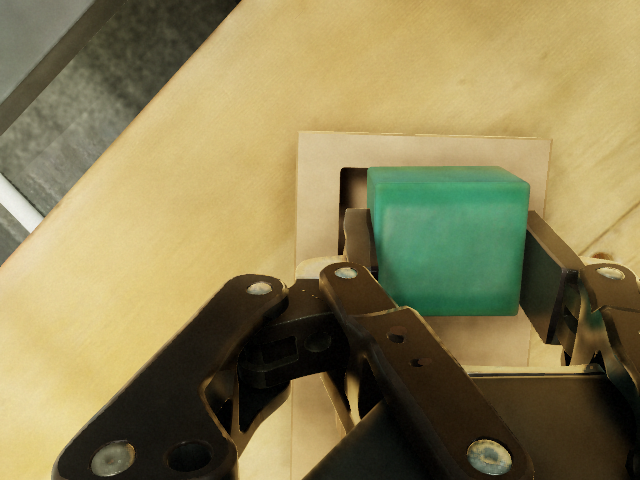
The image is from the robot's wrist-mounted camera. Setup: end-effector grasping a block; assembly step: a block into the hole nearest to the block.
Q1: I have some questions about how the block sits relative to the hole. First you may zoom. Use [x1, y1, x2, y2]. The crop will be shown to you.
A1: [240, 80, 560, 400]
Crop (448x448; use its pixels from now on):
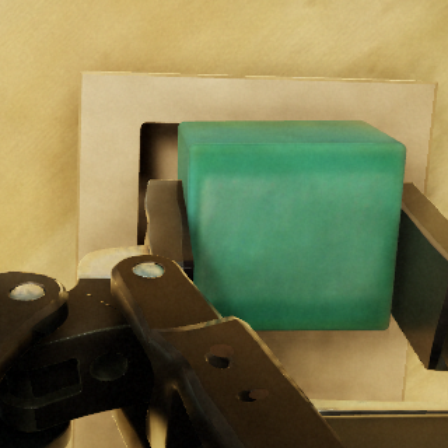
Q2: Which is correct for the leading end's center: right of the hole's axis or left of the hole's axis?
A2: right
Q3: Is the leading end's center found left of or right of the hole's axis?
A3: right
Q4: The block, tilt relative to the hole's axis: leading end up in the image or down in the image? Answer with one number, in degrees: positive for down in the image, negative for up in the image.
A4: -5
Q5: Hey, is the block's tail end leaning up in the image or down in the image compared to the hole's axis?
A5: down
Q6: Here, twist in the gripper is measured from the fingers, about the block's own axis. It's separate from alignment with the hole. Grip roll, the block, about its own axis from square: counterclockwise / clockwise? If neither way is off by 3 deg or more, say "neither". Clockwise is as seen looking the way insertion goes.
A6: neither
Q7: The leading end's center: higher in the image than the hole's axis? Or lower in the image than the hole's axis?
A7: higher
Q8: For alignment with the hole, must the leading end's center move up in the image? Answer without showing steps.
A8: no
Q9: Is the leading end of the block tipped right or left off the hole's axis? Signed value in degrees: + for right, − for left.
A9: -3
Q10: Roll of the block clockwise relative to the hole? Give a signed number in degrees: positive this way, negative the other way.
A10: -2
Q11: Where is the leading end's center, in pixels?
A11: x=267, y=204
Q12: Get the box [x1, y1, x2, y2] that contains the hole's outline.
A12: [134, 121, 330, 299]
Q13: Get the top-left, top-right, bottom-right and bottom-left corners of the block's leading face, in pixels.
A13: x=177, y=119, x=365, y=118, x=351, y=283, x=174, y=284
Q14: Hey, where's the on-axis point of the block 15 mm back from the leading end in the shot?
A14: x=281, y=223
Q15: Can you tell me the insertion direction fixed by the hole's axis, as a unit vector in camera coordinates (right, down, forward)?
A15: [0.05, -0.20, 0.98]
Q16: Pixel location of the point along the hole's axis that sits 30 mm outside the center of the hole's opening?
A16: x=245, y=241
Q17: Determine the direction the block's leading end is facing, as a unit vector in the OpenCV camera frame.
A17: [-0.01, -0.28, 0.96]
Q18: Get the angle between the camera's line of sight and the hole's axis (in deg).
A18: 12
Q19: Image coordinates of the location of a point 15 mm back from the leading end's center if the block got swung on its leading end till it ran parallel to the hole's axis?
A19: x=277, y=217
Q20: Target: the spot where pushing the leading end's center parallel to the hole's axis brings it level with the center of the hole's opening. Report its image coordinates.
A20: x=264, y=200
